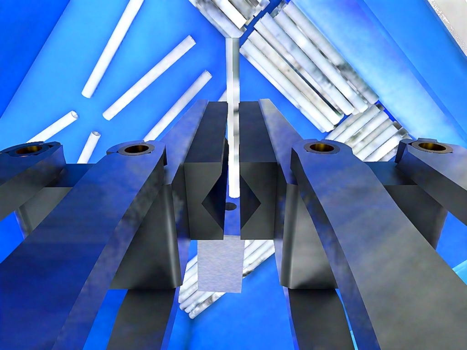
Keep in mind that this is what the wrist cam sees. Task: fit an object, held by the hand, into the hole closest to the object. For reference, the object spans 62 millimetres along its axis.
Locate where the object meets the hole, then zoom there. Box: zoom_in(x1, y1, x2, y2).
zoom_in(170, 140, 290, 260)
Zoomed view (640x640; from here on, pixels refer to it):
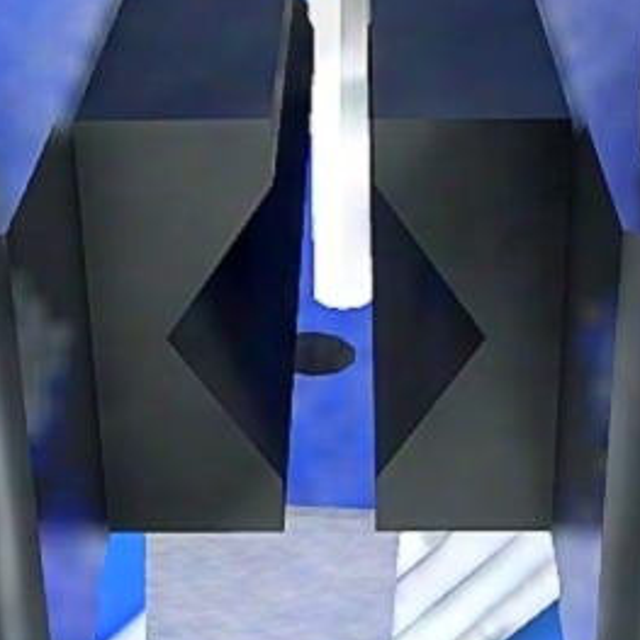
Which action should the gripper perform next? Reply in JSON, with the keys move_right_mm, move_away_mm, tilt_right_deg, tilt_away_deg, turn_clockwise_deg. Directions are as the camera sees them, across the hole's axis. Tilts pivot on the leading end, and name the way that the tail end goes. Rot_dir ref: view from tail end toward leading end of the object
{"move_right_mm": -2.4, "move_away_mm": 2.3, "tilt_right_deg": 3, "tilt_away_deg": -1, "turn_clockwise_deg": 0}
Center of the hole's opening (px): (313, 353)
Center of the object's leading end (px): (344, 293)
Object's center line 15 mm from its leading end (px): (341, 123)
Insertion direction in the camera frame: [-0.04, 0.90, 0.44]
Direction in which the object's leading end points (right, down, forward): [0.02, 0.90, 0.43]
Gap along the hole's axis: 7 mm
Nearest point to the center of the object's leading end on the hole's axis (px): (316, 278)
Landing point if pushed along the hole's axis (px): (340, 369)
